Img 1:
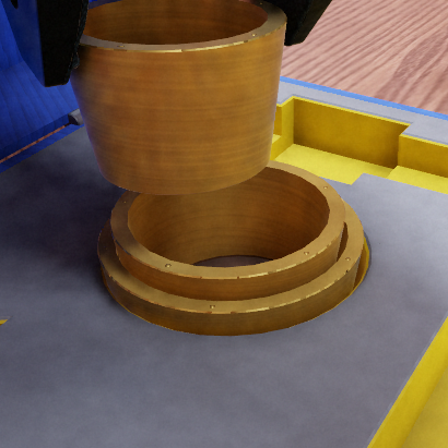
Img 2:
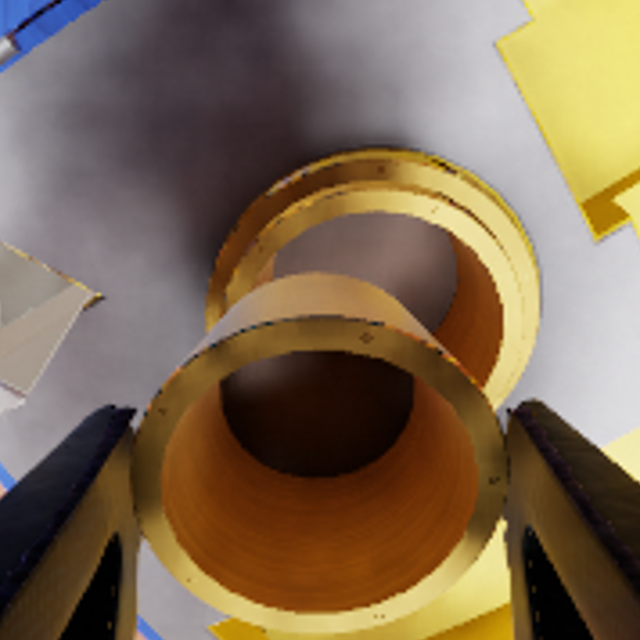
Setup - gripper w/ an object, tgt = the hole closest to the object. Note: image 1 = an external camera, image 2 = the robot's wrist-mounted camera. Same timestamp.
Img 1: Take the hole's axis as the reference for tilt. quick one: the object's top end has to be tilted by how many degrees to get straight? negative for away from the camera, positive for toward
+5°

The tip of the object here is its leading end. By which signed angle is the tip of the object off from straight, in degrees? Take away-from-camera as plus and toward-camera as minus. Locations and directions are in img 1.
-5°

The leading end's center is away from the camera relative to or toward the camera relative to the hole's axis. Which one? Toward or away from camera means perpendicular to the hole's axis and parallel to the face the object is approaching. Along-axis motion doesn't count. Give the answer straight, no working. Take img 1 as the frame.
Toward

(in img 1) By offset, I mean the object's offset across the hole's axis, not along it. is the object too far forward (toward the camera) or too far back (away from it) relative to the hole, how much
too far forward, 3.7 mm

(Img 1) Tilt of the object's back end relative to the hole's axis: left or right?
Left

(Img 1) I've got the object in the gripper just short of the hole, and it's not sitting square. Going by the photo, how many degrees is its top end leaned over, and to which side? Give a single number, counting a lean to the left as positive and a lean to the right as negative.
2°

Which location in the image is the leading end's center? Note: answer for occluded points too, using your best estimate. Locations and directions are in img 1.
[186, 160]

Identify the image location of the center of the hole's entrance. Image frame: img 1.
[230, 210]

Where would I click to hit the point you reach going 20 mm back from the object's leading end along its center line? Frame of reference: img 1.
[177, 68]

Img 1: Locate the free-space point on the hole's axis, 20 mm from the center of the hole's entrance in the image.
[227, 130]

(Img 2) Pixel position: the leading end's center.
[317, 383]

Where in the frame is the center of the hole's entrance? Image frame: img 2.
[374, 337]

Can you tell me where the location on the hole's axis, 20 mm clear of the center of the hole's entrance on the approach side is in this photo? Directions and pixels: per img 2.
[383, 401]

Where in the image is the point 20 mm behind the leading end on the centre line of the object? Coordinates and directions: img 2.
[318, 451]

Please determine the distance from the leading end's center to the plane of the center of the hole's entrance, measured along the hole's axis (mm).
15.1 mm

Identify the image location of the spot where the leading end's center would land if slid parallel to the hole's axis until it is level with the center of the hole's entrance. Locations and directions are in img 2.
[317, 336]

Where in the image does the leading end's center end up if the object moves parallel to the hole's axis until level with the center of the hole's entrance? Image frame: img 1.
[190, 222]

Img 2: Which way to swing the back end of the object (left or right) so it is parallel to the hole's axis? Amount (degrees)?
Left, 1 deg
